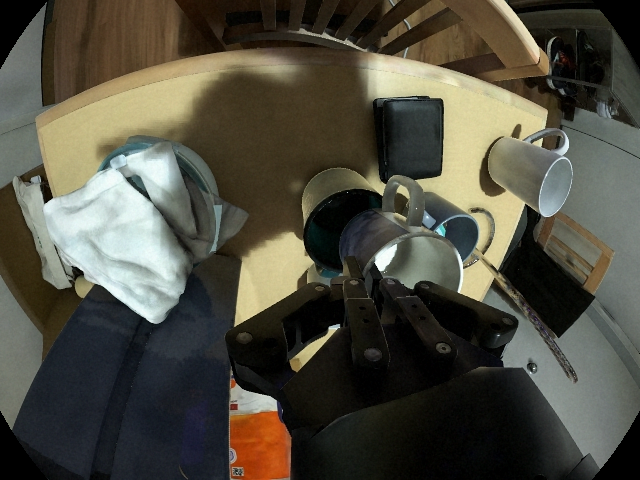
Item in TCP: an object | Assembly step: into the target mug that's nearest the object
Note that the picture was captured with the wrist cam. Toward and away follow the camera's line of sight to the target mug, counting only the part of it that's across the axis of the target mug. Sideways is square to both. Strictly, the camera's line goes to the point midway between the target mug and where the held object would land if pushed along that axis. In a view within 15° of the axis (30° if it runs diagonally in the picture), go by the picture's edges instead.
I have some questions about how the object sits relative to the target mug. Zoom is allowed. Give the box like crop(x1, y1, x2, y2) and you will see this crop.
crop(270, 150, 490, 370)
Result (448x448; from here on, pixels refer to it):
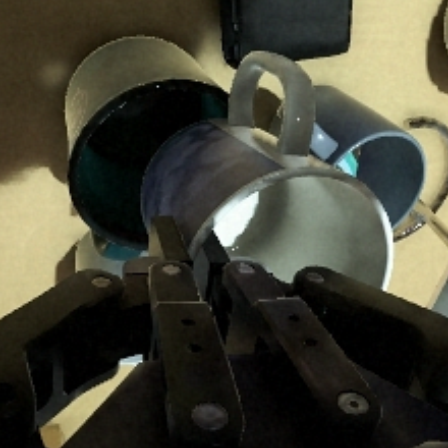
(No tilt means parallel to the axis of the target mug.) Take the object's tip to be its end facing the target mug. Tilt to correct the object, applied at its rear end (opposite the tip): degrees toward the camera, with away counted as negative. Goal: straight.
-15°
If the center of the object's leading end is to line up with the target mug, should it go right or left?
Left
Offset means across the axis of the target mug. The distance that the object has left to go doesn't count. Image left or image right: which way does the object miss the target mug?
Image right
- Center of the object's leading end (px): x=216, y=195
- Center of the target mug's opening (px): x=169, y=175
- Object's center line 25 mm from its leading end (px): x=232, y=212
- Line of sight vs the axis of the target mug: 35°
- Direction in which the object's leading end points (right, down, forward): [-0.07, -0.29, 0.96]
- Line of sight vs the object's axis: 25°
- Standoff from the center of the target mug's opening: 22.4 mm
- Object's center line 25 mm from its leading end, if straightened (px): x=233, y=226
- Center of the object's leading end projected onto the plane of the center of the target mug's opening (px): x=203, y=171
